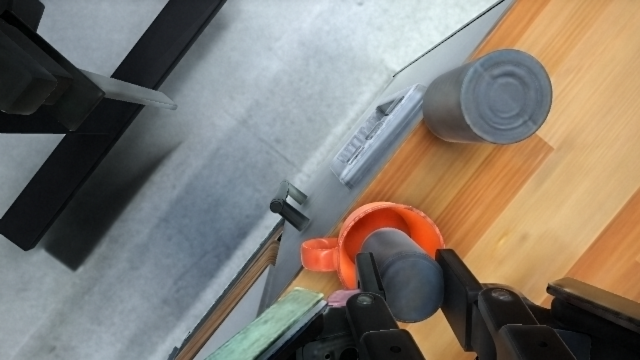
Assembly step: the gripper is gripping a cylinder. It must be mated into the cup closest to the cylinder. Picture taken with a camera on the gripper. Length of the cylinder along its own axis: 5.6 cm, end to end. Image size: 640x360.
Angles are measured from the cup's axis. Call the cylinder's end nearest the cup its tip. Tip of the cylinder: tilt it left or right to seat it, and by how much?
Left by 3°

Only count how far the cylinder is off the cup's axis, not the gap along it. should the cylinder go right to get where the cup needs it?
yes

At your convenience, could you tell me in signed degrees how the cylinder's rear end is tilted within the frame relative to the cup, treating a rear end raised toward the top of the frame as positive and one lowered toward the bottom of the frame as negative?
+3°

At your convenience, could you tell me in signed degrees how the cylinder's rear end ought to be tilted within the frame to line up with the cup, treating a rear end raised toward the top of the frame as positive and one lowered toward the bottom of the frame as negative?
-3°

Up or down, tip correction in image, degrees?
Up 3°

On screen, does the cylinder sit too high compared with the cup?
Yes
